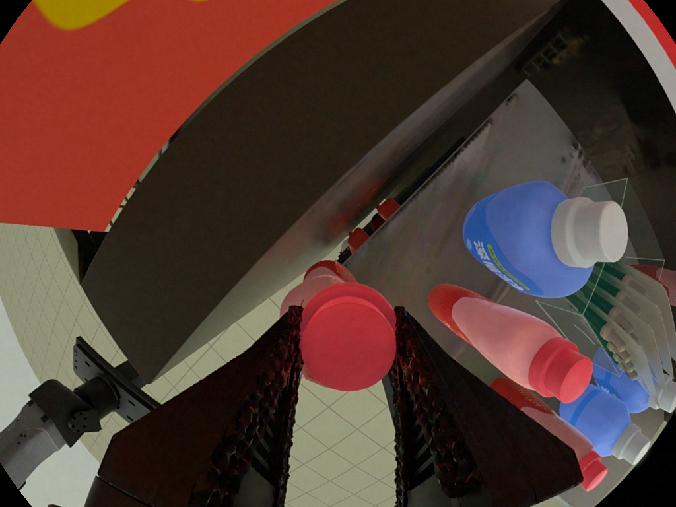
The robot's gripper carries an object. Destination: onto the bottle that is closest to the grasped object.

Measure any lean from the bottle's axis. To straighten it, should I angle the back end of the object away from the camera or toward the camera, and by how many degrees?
Away from the camera, 5 degrees
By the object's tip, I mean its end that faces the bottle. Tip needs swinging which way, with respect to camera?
Toward the camera.
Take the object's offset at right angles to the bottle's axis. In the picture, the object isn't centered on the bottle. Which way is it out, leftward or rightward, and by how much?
Rightward, 7.1 mm
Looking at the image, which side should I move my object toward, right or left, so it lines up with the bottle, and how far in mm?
Left, 7.1 mm
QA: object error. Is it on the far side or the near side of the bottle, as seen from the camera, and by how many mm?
Near side, 19.2 mm
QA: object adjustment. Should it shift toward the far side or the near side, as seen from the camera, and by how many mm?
Far side, 19.2 mm
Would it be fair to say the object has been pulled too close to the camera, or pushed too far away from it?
pulled
